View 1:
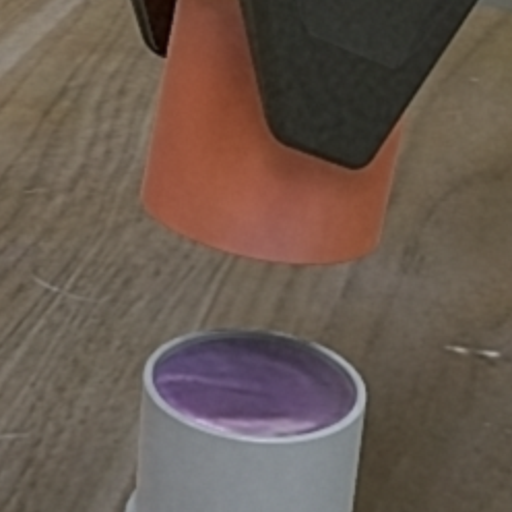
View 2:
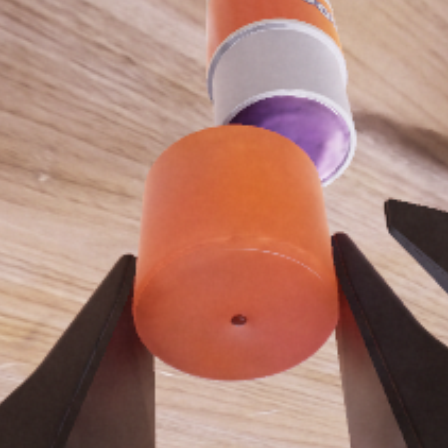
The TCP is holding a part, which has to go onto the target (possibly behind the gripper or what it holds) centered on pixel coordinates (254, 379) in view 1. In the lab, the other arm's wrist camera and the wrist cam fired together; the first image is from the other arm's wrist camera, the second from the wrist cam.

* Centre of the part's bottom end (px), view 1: (259, 214)
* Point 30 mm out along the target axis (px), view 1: (278, 126)
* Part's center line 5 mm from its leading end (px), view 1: (267, 173)
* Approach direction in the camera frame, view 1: [-0.03, 0.93, 0.38]
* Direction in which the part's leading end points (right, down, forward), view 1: [-0.13, 0.93, 0.34]
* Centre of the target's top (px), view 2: (286, 148)
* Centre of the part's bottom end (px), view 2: (234, 199)
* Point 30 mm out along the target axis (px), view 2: (303, 284)
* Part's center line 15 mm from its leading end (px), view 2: (236, 267)
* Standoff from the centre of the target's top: 15.5 mm
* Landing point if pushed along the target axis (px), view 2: (231, 134)
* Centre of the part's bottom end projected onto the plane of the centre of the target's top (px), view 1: (248, 336)
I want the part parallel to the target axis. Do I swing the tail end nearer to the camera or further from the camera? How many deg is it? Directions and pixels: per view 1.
3° nearer
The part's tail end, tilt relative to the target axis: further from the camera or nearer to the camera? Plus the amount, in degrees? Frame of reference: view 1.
3° further
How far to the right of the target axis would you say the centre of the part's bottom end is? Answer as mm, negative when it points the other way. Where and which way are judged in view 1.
-1.1
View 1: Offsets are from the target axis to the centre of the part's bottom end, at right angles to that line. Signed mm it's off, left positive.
1.1 mm
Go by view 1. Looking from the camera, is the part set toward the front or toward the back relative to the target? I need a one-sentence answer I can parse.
It is set toward the back.
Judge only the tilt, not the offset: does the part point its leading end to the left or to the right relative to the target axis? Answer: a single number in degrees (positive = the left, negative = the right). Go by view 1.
6
